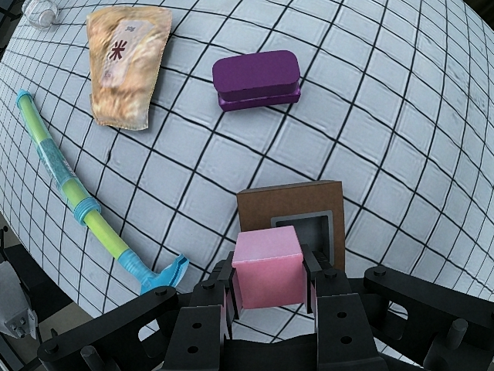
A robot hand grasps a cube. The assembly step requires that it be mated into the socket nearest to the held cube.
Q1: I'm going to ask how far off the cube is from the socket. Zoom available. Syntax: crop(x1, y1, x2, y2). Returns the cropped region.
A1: crop(180, 140, 380, 340)
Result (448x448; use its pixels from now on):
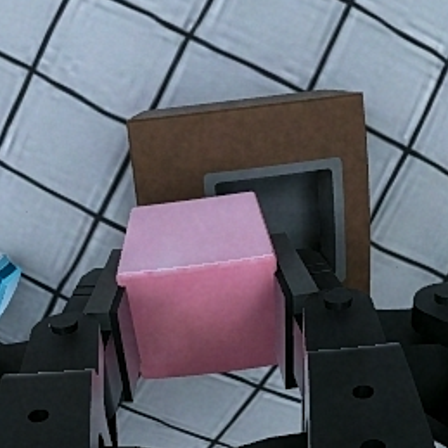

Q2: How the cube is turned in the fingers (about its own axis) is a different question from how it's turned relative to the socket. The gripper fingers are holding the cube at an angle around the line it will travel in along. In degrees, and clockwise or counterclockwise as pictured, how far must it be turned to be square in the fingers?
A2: 2.1 degrees, clockwise

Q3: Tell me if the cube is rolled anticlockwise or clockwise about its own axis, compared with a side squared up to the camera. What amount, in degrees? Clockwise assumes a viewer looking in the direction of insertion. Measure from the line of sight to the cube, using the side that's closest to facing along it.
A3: 4.3 deg anticlockwise

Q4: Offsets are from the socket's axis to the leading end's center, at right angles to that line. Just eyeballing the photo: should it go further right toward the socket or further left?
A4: It should go further right.

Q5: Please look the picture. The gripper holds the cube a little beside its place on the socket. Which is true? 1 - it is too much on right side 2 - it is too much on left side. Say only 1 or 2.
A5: 2

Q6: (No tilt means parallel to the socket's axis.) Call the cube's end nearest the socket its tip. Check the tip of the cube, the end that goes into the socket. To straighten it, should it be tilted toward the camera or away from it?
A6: Away from it
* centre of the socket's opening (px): (278, 231)
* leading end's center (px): (200, 249)
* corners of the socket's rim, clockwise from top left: (214, 183), (332, 167), (336, 274), (224, 289)
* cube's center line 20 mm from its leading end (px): (202, 292)
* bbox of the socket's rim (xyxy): [214, 167, 336, 289]
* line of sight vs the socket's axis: 20.6 deg
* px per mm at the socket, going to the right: 3.5
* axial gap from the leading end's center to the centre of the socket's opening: 0.0061 m
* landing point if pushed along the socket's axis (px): (200, 242)
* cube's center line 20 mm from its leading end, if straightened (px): (200, 279)
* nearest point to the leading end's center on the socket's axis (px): (281, 238)
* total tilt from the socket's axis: 11.2 deg
